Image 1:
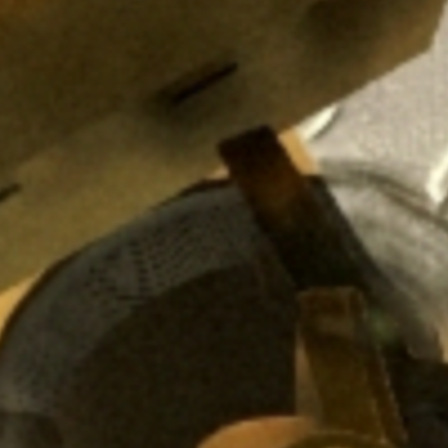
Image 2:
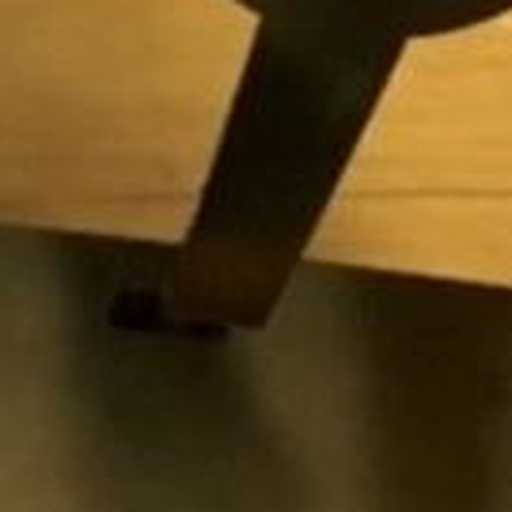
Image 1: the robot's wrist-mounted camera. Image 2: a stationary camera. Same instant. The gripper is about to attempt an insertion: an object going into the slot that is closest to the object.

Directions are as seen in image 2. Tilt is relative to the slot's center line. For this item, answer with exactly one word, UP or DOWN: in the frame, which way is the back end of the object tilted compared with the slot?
UP

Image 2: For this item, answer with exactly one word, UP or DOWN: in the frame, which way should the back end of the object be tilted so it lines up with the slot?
DOWN

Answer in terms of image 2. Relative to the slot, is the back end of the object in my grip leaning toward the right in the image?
No

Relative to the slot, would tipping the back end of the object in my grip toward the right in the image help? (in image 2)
Yes

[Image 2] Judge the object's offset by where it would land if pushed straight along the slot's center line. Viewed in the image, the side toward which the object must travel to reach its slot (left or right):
Left

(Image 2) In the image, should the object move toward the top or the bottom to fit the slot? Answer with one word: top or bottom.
top

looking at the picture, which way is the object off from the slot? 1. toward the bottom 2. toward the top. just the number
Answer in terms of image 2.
1

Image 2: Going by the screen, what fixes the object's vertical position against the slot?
Bring it higher

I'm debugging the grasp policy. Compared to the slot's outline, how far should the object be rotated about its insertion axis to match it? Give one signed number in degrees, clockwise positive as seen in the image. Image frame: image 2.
-6°

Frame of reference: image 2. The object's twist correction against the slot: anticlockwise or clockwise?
The twist correction is anticlockwise.

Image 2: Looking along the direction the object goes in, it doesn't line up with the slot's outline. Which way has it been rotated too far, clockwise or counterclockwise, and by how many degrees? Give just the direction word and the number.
clockwise 6
